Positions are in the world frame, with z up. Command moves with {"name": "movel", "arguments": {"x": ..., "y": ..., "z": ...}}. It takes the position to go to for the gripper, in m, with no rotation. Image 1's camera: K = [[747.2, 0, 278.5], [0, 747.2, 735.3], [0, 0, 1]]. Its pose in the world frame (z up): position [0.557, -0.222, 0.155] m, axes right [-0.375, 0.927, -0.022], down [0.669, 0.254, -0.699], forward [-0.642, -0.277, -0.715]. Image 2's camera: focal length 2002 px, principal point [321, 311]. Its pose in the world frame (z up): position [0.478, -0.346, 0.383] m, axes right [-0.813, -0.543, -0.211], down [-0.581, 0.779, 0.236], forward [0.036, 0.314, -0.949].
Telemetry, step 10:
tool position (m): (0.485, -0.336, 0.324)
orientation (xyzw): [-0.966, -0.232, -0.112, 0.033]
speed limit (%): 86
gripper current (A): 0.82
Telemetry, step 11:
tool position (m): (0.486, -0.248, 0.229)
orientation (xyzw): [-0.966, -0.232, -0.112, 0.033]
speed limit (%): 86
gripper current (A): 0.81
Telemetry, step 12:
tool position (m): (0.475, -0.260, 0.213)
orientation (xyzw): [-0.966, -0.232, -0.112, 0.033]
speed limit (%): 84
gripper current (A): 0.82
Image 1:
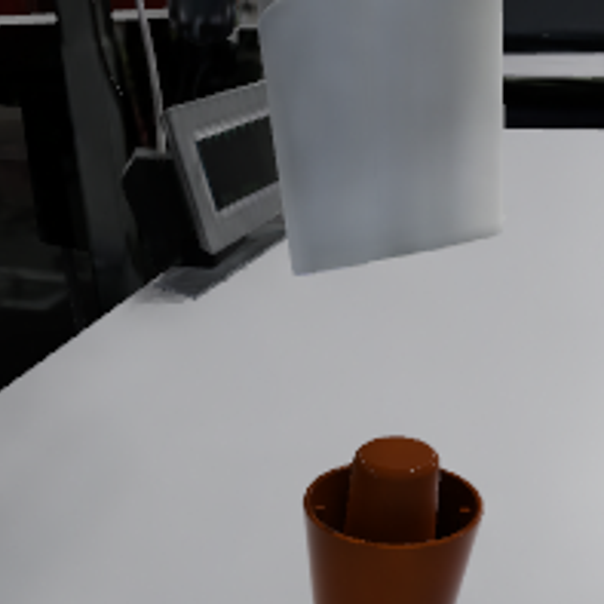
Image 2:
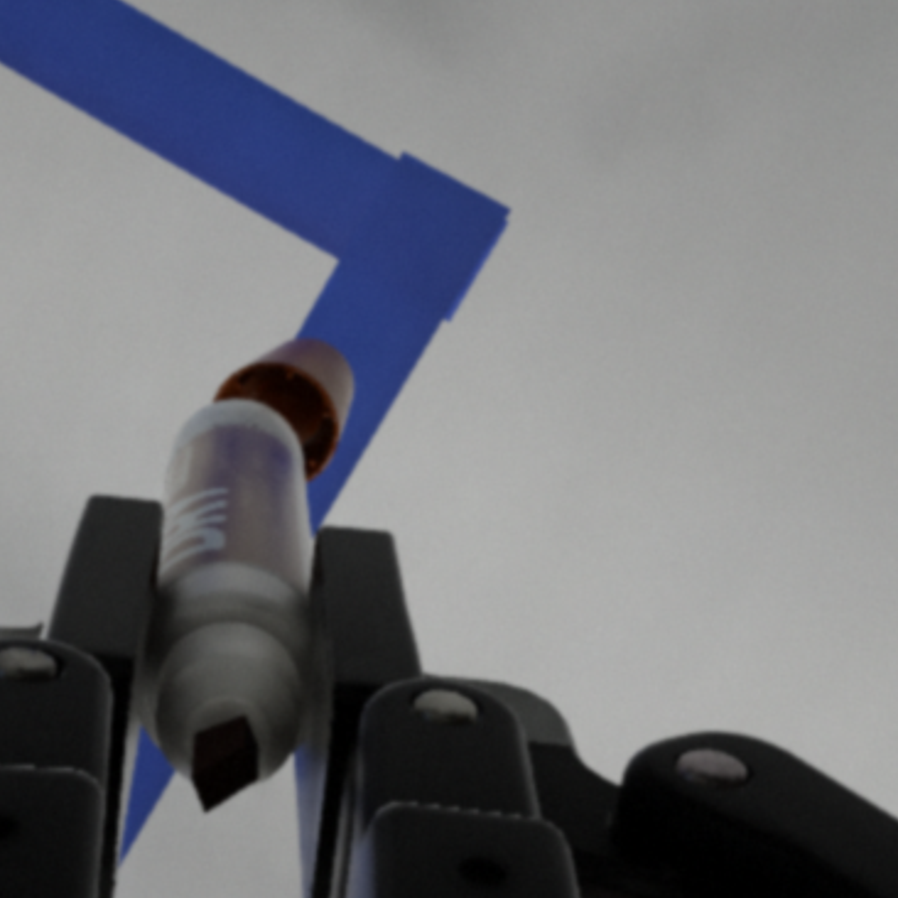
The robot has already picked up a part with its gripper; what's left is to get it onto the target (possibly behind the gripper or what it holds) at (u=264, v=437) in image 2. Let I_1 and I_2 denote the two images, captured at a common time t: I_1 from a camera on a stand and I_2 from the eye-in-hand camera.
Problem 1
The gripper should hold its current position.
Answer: {"name": "movel", "arguments": {"x": 0.475, "y": -0.260, "z": 0.213}}
